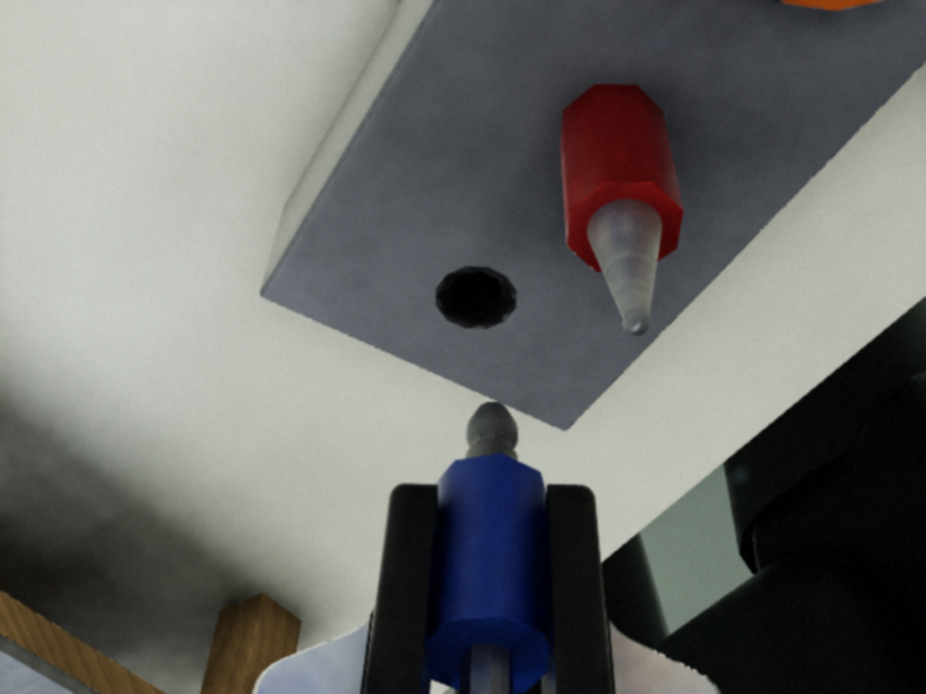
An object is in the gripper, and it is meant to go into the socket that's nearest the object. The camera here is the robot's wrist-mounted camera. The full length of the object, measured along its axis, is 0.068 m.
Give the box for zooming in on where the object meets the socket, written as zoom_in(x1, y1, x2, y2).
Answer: zoom_in(260, 40, 800, 580)
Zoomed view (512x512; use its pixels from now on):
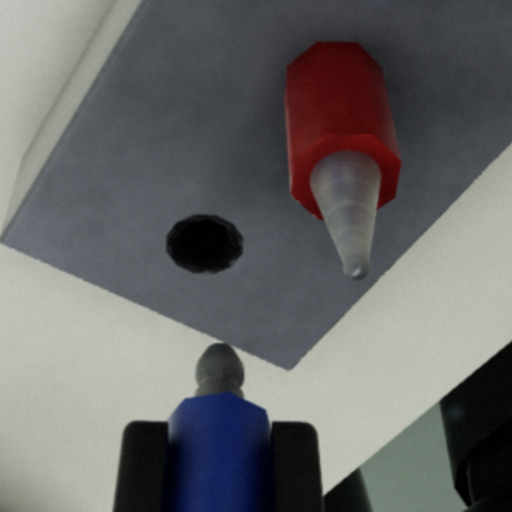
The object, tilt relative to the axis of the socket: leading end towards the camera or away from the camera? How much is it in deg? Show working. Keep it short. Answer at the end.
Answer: If it were straight, the object would be seen about 46° from end-on
It's seen about 41° from end-on
Its back end leans 46 - 41 = 5° towards the camera, so its leading end points away from the camera
=> Away, 5°
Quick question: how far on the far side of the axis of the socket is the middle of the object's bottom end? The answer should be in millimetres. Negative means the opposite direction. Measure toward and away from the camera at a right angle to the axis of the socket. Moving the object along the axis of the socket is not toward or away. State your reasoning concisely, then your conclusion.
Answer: Leading end at [220, 352], socket at [204, 244]
Gap along the axis ≈ 35.0 mm
Pushed straight in, it lands at [222, 222]
Its miss has a component of 23.0 px towards the camera
Scale that way ≈ 4.01 px/mm
Offset = 23.0 / 4.01 = 5.7 mm
=> -5.7
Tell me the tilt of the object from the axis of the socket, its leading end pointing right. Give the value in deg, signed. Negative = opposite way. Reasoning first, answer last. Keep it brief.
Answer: Leading end at [220, 352]
30 mm back along its center line: [217, 491]
If it were straight, that would be at [217, 502]
The difference has a component of 0.6 px left
At about 6.98 px/mm, that's 0.6 / 6.98 = 0.1 mm
Its back end leans asin(0.1 / 30) = 0° that way
=> 0
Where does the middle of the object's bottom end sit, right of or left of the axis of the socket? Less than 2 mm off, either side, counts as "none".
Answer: Right
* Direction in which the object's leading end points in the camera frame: [0.04, -0.61, 0.79]
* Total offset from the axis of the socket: 6.7 mm
